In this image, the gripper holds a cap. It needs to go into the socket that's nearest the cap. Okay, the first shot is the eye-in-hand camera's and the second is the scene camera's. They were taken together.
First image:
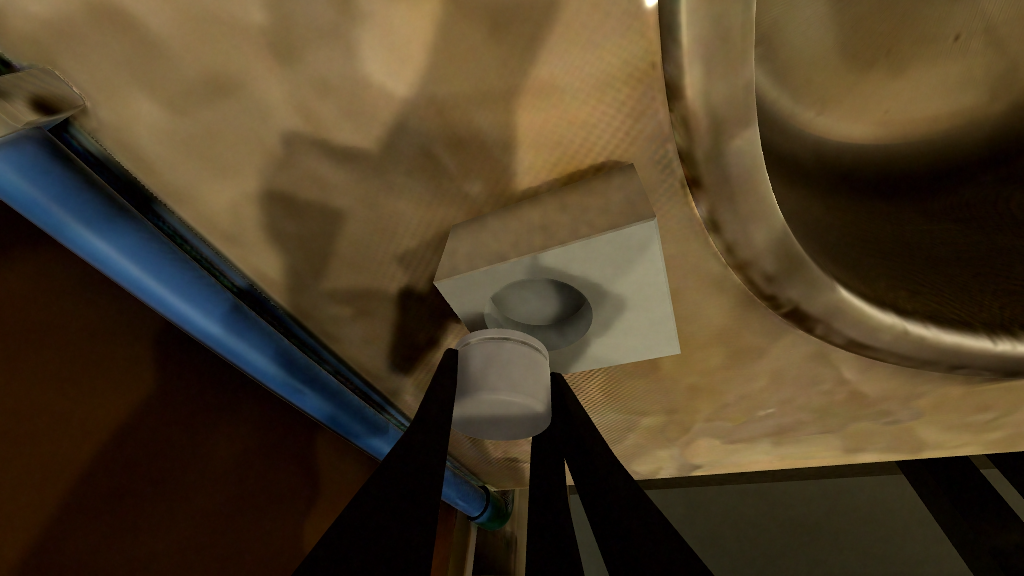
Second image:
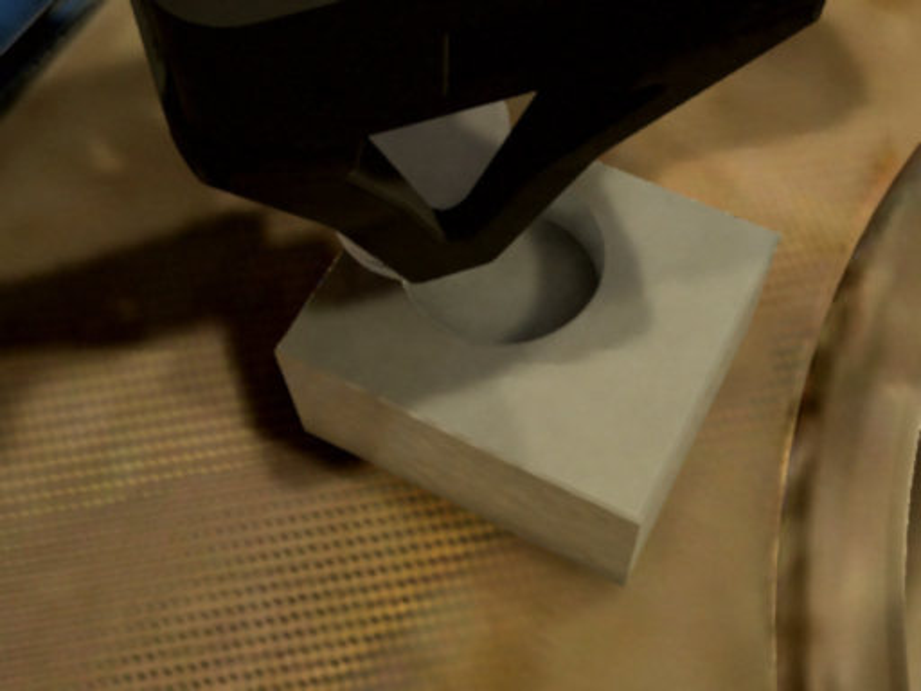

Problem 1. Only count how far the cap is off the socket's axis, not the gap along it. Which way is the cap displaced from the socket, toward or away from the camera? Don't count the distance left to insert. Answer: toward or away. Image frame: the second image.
away
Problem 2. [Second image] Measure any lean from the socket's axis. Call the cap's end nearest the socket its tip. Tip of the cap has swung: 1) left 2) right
2
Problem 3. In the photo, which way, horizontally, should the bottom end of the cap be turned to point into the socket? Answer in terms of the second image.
Left
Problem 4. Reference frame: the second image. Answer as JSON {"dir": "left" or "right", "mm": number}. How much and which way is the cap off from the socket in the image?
{"dir": "left", "mm": 12.5}
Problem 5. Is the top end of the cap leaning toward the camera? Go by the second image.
Yes
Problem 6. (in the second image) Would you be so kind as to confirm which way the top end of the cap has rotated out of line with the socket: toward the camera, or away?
Toward
